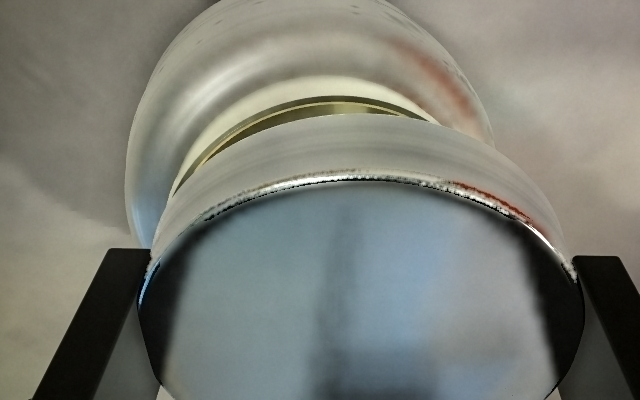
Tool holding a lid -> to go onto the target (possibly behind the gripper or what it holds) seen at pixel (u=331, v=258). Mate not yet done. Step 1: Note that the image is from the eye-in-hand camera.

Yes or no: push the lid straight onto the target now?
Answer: No. Tilt the lid's rear end 11° right and 12° toward the camera, pivoting on its leading end. Move the lid 3 mm left and 2 mm away from the camera. Then guide it straight on.
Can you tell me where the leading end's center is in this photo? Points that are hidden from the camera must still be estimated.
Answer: [355, 284]
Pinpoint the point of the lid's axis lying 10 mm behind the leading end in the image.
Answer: [356, 334]
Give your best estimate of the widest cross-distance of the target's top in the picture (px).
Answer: 336 px
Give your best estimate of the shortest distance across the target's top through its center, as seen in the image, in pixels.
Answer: 288 px
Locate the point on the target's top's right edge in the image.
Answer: [493, 215]
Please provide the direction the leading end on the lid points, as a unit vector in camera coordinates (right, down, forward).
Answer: [0.02, -0.63, 0.78]
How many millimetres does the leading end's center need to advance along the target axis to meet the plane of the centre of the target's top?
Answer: 13 mm
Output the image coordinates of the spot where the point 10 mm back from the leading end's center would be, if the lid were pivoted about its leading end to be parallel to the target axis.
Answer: [366, 321]
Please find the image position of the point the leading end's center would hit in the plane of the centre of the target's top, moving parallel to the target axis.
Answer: [344, 245]
